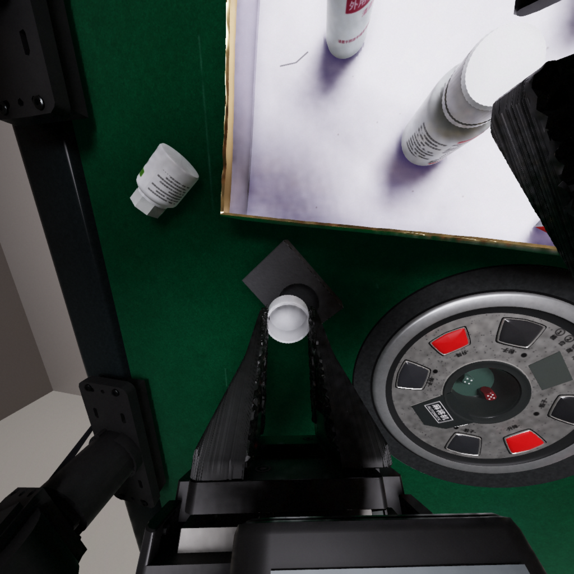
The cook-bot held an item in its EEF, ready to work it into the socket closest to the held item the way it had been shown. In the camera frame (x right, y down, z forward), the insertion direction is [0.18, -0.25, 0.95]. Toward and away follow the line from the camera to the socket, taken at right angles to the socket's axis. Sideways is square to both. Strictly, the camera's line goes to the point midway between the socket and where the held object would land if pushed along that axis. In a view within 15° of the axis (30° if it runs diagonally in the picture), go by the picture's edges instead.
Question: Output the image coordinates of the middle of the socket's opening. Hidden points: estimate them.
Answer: [298, 303]
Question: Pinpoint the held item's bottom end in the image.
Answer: [288, 313]
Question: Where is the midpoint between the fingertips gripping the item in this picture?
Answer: [288, 310]
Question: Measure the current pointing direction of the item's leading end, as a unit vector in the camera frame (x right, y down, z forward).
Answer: [0.00, -0.30, 0.95]
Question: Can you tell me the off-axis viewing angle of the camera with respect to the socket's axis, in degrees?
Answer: 21 deg
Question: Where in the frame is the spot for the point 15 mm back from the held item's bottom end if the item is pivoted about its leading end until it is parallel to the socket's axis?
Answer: [283, 321]
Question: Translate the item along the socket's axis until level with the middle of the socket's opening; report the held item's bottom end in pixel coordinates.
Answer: [293, 300]
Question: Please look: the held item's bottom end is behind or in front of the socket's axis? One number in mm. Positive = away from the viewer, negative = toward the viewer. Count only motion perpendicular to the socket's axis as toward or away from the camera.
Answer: -1
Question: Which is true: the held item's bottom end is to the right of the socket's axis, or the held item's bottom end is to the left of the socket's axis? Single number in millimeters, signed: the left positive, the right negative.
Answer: 4
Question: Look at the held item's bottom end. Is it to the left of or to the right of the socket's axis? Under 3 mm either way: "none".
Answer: Left
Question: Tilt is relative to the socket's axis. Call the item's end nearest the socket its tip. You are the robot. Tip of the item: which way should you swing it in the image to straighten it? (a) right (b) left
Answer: a
